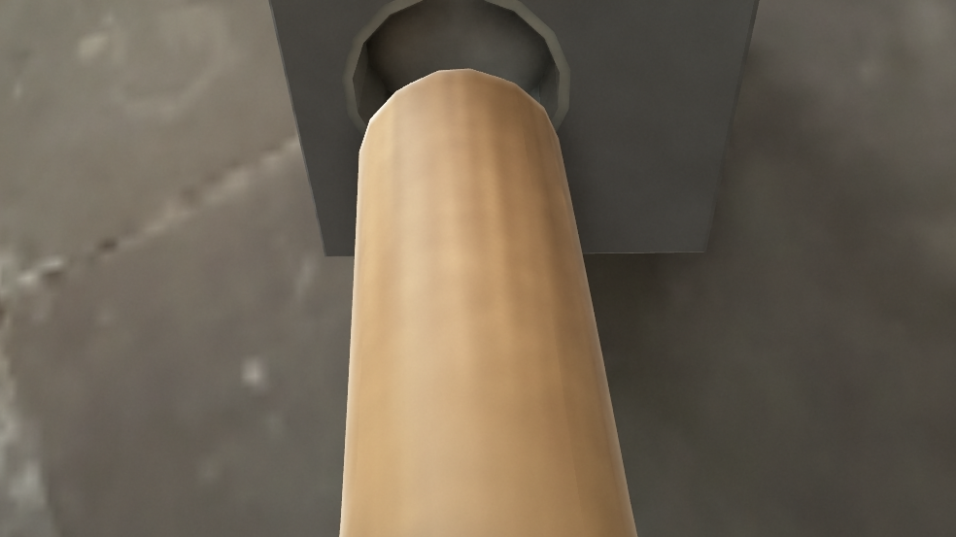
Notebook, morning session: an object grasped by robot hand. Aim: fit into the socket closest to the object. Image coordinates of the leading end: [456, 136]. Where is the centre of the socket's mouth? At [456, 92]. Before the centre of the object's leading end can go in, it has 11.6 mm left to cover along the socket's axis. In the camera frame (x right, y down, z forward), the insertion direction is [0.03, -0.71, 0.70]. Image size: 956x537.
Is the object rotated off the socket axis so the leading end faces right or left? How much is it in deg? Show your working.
Leading end at [456, 136]
50 mm back along its center line: [489, 396]
If it were straight, that would be at [439, 420]
The difference has a component of 47.1 px right
At about 9.68 px/mm, that's 47.1 / 9.68 = 4.9 mm
Its tail end leans asin(4.9 / 50) = 6° that way, so its leading end points left
Answer: left, 6°
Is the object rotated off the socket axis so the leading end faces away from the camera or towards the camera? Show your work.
If it were straight, the object would be seen about 36° from end-on
It's seen about 32° from end-on
Its tail end leans 36 - 32 = 4° towards the camera, so its leading end points away from the camera
Answer: away
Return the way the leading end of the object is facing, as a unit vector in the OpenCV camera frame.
[-0.07, -0.66, 0.75]
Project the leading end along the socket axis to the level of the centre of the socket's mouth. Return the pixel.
[459, 92]
